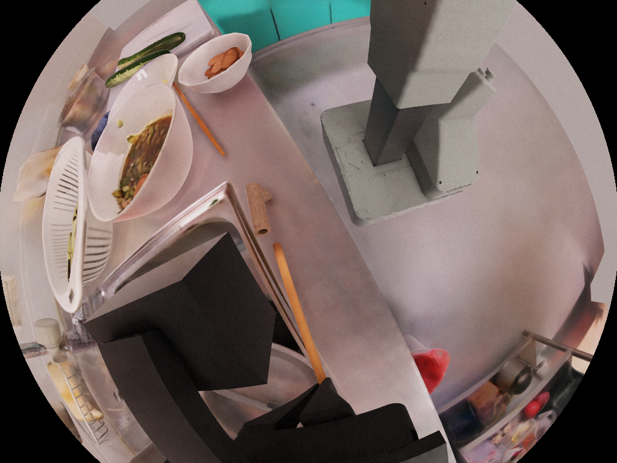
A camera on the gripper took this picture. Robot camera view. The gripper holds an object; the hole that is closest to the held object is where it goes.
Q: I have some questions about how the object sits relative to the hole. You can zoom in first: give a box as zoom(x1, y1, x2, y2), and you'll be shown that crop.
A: zoom(240, 210, 340, 310)
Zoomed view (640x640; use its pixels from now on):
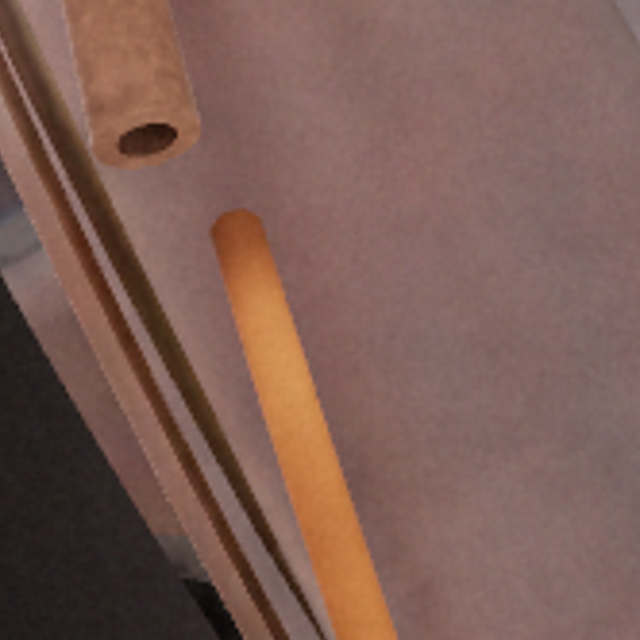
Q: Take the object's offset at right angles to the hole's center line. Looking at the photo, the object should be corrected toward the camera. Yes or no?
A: Yes
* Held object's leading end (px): (232, 218)
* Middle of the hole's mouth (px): (147, 140)
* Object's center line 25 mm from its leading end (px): (287, 396)
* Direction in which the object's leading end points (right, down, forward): [-0.32, -0.85, 0.42]
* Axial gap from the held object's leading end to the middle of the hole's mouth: 8 mm
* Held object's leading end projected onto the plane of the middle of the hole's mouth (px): (218, 166)
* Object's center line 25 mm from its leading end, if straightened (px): (283, 396)
